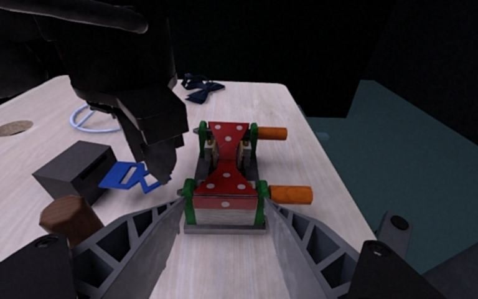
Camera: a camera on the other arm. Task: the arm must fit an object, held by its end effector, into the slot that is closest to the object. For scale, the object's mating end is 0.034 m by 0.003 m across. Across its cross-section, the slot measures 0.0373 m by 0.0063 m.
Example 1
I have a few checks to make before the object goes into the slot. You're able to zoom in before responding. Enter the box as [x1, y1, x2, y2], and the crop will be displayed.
[60, 110, 210, 260]
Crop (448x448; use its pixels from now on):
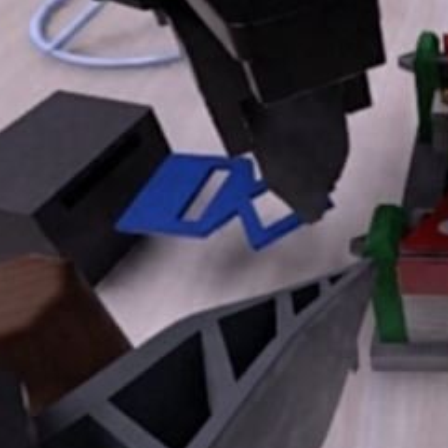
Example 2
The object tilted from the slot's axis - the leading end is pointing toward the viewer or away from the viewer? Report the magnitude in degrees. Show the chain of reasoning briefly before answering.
If it were straight, the object would be seen about 52° from end-on
It's seen about 46° from end-on
Its back end leans 52 - 46 = 6° toward the viewer, so its leading end points away from the viewer
Answer: 6 degrees away
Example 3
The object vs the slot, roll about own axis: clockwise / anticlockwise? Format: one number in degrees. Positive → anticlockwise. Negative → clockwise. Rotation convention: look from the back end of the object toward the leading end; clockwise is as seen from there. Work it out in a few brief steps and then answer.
Across its leading end, its midline runs from x=116, y=228 to x=173, y=154
Matched to the slot, that would run from x=112, y=224 to x=176, y=158
So it's rolled about 8° anticlockwise
Answer: +8
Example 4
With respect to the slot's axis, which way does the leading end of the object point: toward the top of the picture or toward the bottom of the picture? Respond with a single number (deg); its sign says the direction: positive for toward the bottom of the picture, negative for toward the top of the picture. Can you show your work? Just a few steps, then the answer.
Leading end at x=146, y=189
50 mm back along its center line: x=267, y=199
If it were straight, that would be at x=273, y=213
The difference has a component of 13.3 px toward the top of the picture
At about 2.93 px/mm, that's 13.3 / 2.93 = 4.5 mm
Its back end leans asin(4.5 / 50) = 5° that way, so its leading end points toward the bottom of the picture
Answer: +5
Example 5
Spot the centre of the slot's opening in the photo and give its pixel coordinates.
x=104, y=168
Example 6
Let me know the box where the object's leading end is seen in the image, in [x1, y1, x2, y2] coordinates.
[113, 152, 175, 231]
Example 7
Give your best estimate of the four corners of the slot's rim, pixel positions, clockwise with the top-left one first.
x=60, y=199, x=136, y=130, x=142, y=142, x=68, y=211
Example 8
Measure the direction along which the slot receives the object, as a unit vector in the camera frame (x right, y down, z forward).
[-0.98, -0.16, 0.11]
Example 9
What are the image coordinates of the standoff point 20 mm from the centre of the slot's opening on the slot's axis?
x=153, y=178
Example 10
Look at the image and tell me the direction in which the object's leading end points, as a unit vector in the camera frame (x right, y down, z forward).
[-0.98, -0.04, 0.20]
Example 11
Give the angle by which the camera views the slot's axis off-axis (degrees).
49
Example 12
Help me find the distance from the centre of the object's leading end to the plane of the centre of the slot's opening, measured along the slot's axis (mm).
18.6
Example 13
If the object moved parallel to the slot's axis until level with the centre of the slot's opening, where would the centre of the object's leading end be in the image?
x=100, y=181
